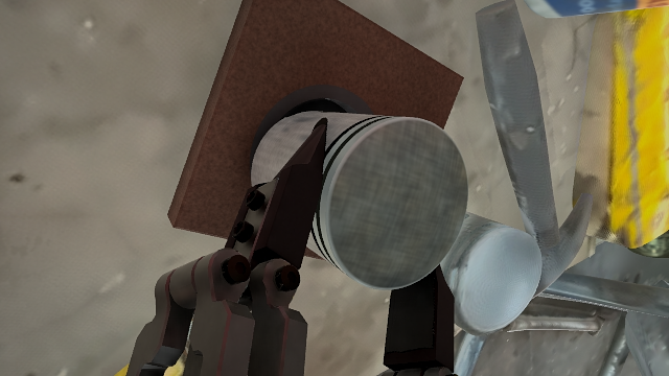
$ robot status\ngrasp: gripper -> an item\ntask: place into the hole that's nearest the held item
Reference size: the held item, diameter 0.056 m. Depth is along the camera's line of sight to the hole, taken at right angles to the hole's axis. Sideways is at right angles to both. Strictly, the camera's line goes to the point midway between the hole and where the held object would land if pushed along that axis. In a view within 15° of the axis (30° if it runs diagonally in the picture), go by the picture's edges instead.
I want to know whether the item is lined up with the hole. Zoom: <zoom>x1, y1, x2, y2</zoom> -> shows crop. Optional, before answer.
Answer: <zoom>190, 30, 460, 300</zoom>
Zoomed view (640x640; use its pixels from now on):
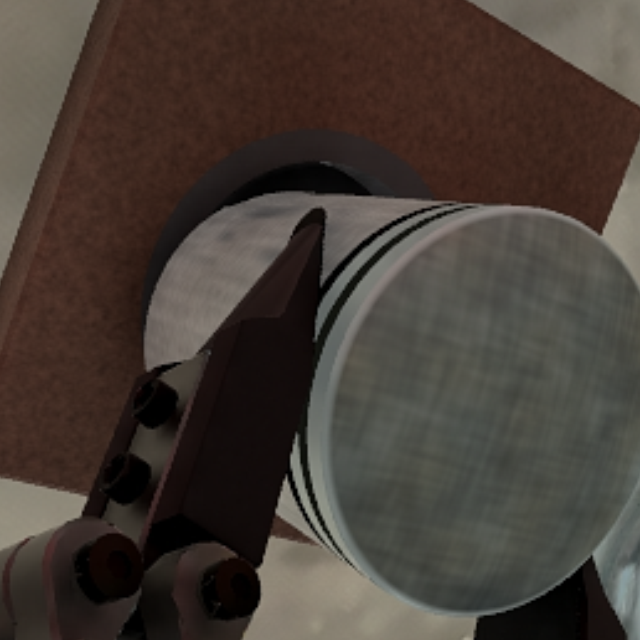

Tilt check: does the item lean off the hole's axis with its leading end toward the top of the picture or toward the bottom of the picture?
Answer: Down

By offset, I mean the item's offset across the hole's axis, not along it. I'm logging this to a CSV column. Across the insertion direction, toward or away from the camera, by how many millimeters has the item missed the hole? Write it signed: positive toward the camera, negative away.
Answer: 6.7

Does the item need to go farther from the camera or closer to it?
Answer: Farther from the camera, by 6.7 mm.

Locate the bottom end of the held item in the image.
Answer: [286, 339]

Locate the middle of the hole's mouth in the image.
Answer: [313, 310]

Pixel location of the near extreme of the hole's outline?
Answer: [187, 251]

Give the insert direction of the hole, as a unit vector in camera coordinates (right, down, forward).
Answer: [-0.47, -0.24, 0.85]

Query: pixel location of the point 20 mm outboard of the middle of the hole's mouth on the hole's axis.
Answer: [361, 331]

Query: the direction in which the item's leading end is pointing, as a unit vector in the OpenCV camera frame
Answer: [-0.48, -0.18, 0.86]

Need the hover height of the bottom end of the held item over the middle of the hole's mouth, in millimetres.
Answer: 7.3

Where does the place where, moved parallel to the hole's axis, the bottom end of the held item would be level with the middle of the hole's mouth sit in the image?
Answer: [270, 332]

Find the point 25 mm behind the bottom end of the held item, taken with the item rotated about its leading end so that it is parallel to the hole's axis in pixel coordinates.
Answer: [347, 370]
